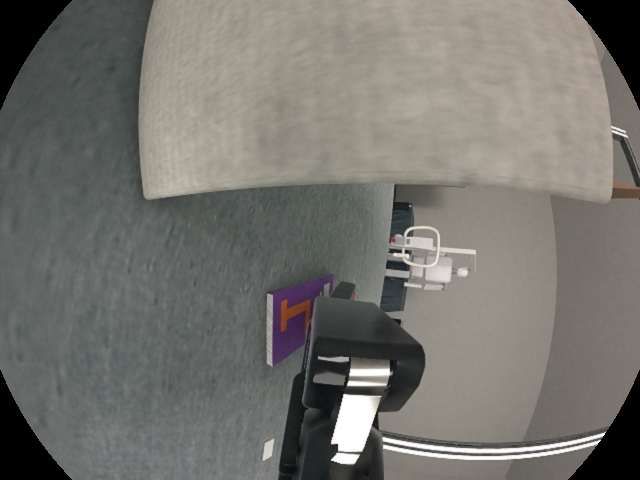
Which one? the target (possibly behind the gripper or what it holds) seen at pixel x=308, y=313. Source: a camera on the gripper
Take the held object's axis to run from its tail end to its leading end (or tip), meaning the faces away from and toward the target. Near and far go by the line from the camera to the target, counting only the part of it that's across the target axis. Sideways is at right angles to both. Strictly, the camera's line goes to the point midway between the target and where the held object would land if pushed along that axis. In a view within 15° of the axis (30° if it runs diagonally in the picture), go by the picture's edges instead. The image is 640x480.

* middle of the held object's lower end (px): (322, 326)
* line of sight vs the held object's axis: 81°
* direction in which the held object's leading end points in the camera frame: [-0.95, -0.18, 0.24]
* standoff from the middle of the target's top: 18.6 mm
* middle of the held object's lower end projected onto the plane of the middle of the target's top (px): (303, 321)
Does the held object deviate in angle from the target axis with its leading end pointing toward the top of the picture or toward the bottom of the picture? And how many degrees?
up, 1°
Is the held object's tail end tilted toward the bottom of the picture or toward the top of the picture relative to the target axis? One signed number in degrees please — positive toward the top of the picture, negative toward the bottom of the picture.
-1
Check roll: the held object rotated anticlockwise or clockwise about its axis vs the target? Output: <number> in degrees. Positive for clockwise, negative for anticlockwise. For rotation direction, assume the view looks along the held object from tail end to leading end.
-3
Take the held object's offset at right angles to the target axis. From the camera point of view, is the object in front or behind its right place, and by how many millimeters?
In front, 5.9 mm
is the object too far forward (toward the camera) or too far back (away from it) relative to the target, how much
too far forward, 5.9 mm
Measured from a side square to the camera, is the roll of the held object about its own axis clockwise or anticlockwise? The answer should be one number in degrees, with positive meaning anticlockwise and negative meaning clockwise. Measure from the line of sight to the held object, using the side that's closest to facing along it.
27
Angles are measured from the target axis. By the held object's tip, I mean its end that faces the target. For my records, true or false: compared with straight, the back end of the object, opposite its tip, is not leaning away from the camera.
False
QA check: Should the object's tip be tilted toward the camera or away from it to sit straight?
The tip should be tilted 13° away from the camera.
